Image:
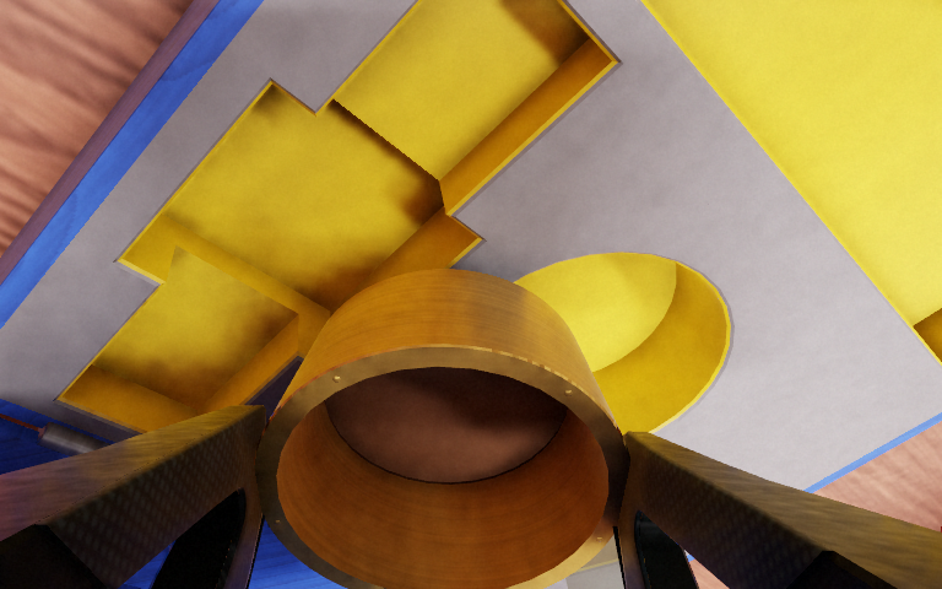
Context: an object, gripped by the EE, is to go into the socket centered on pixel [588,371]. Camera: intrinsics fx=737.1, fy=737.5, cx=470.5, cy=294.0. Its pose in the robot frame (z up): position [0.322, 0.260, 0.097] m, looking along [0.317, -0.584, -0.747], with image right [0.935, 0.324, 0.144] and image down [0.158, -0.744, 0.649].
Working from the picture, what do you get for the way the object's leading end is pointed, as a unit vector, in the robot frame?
[0.17, -0.08, -0.98]

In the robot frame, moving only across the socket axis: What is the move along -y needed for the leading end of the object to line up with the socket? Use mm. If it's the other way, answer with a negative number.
-2.3

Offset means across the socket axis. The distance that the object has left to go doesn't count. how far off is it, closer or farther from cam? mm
closer, 13.7 mm

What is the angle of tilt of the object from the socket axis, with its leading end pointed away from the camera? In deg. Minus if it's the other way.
9

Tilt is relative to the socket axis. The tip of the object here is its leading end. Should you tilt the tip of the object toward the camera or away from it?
toward

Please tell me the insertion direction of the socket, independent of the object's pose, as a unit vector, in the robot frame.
[0.00, 0.00, -1.00]
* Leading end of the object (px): x=447, y=384
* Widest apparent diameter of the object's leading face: 276 px
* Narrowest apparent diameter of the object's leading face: 212 px
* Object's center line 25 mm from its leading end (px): x=443, y=489
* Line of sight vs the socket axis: 50°
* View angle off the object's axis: 40°
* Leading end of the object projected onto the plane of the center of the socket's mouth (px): x=443, y=359
